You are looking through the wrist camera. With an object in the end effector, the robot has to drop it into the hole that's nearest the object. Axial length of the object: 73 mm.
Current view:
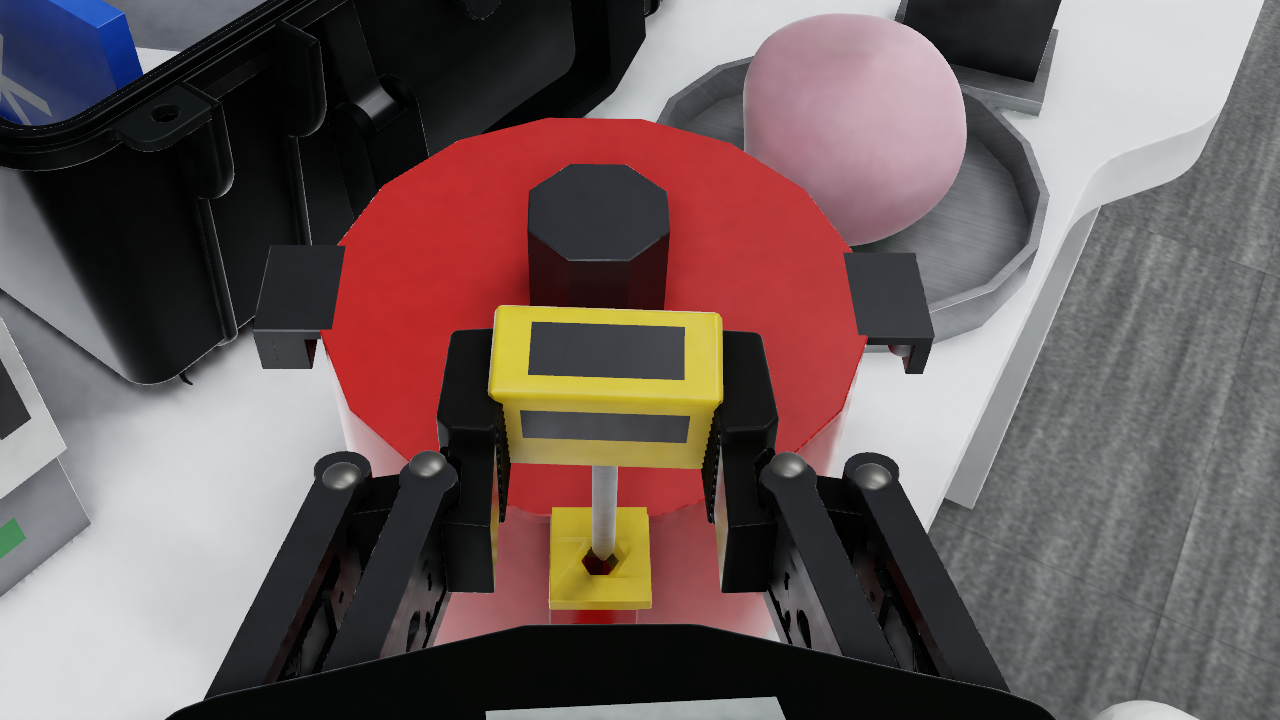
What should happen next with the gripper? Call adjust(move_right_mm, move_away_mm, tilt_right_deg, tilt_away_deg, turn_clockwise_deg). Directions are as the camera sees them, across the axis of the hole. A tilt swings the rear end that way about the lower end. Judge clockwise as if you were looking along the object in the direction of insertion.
adjust(-0.6, 0.9, 0, 11, 0)
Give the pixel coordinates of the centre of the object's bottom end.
(603, 557)
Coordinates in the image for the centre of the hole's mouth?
(599, 557)
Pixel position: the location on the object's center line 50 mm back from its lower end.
(605, 430)
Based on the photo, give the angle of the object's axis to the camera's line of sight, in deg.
21 degrees
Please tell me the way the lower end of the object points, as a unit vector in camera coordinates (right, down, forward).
[-0.03, 0.50, 0.87]
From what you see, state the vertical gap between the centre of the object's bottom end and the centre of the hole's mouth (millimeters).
1.5 mm
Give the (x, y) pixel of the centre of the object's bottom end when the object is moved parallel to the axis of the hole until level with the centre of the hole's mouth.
(603, 561)
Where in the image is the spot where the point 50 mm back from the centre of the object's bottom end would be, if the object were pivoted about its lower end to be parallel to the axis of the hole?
(609, 378)
